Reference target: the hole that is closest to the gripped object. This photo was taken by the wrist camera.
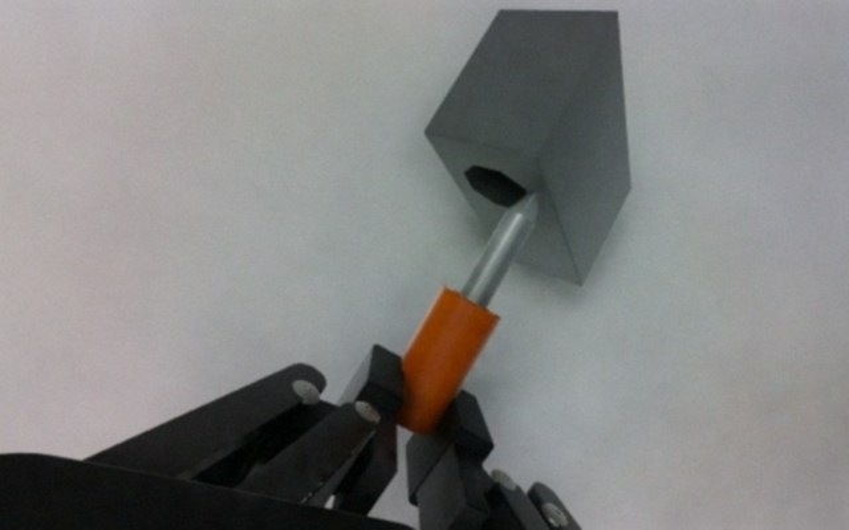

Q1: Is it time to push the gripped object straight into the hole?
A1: No. Tilt the gripped object's back end 12° toward the viewer, pivoting on its leading end. Shift the gripped object 7.5 mm to the left and 9.7 mm away from the viewer. Then guide it straight in.
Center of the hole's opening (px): (497, 189)
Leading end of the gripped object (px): (535, 192)
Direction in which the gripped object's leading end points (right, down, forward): [0.50, -0.87, -0.03]
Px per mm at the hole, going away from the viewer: 1.8
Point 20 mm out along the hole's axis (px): (455, 262)
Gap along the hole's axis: 0.9 mm
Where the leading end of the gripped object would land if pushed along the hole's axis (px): (537, 188)
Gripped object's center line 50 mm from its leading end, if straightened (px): (414, 412)
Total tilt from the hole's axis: 12°
